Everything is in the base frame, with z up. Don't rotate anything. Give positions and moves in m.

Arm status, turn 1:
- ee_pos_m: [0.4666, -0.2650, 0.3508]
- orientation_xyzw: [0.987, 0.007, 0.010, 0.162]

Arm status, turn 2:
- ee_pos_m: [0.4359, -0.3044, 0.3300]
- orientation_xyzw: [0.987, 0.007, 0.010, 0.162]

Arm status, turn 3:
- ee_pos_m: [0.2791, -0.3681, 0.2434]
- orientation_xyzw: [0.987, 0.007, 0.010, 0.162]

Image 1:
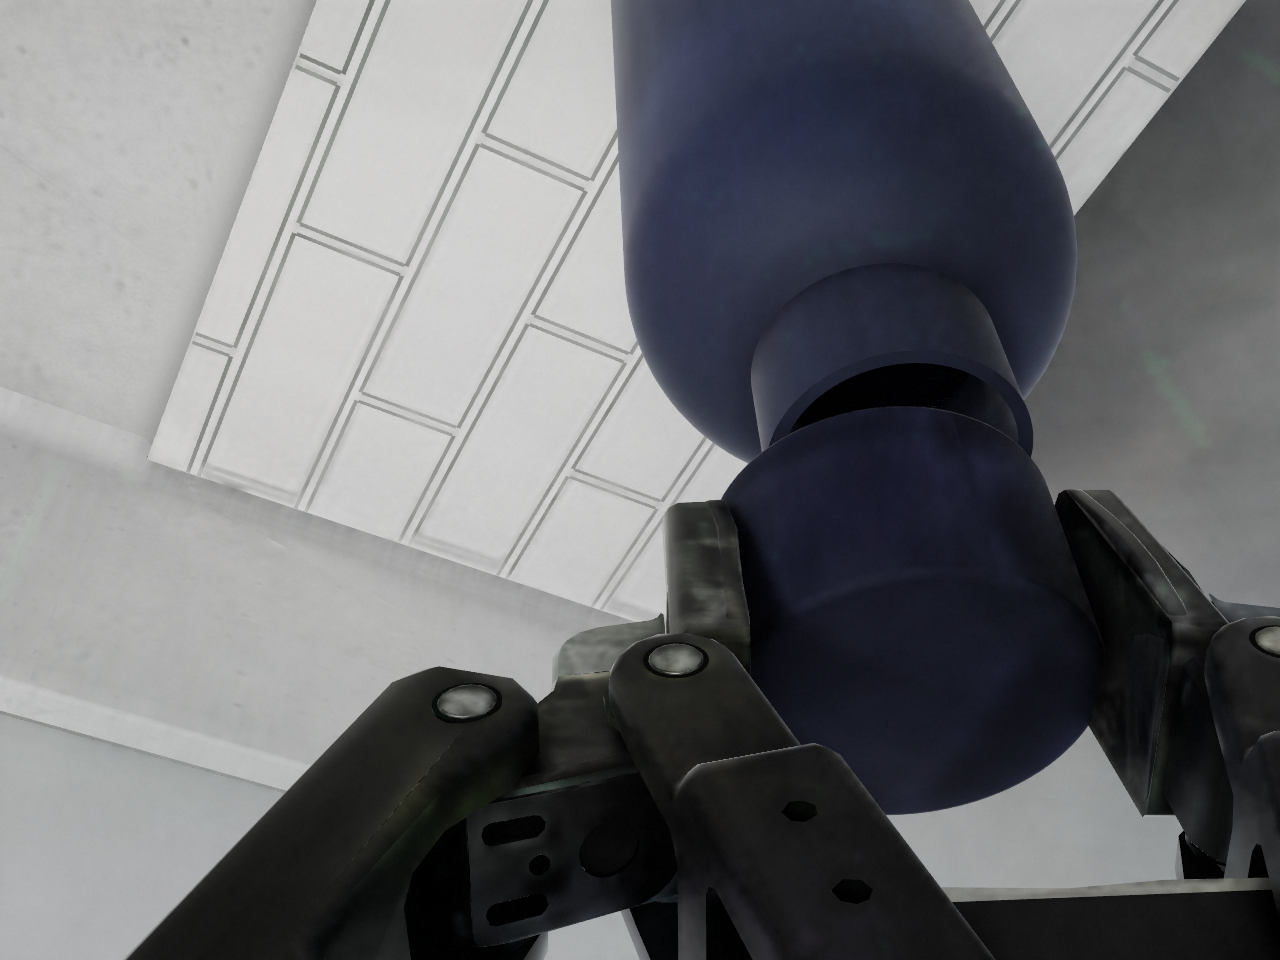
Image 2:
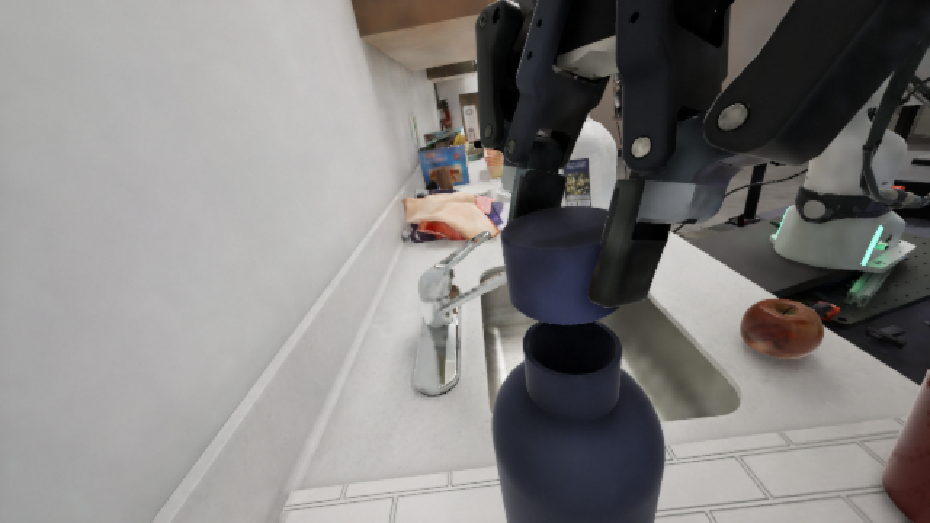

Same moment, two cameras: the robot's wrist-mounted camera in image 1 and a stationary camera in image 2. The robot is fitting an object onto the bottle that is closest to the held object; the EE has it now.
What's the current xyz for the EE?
[0.2791, -0.3681, 0.2434]
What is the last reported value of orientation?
[0.987, 0.007, 0.010, 0.162]
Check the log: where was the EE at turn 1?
[0.4666, -0.2650, 0.3508]
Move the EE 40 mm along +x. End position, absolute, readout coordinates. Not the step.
[0.3191, -0.3681, 0.2434]
